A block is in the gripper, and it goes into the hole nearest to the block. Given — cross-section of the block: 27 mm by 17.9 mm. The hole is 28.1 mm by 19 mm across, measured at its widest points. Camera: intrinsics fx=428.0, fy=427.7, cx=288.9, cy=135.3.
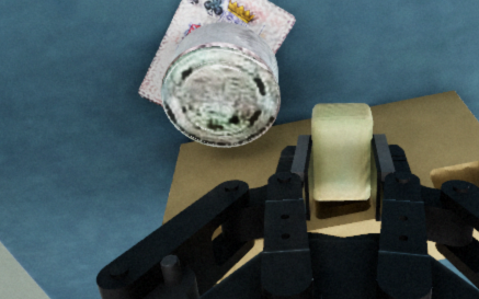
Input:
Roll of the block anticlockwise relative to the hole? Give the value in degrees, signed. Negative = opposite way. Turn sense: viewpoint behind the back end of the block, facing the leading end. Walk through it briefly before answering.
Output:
Across its leading end, its midline runs from (314, 194) to (369, 194)
Matched to the hole, that would run from (314, 196) to (369, 192)
So it's rolled about 7° clockwise
Answer: -7
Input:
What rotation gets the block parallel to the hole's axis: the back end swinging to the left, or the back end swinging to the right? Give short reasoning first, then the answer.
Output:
Leading end at (342, 194)
30 mm back along its center line: (341, 135)
If it were straight, that would be at (333, 144)
The difference has a component of 9.3 px to the right
At about 2.31 px/mm, that's 9.3 / 2.31 = 4.0 mm
Its back end leans asin(4.0 / 30) = 8° that way, so its leading end points to the left
Answer: Left
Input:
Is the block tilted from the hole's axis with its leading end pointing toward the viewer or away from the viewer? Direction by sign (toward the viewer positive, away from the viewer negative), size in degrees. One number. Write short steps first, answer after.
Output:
If it were straight, the block would be seen about 46° from end-on
It's seen about 60° from end-on
Its back end leans 60 - 46 = 14° away from the viewer, so its leading end points toward the viewer
Answer: 14
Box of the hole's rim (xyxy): [313, 182, 371, 219]
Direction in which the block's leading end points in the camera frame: [0.05, 0.92, 0.38]
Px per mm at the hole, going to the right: 2.1
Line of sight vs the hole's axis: 45°
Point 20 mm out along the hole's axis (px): (336, 168)
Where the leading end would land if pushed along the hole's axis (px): (342, 200)
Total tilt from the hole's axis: 16°
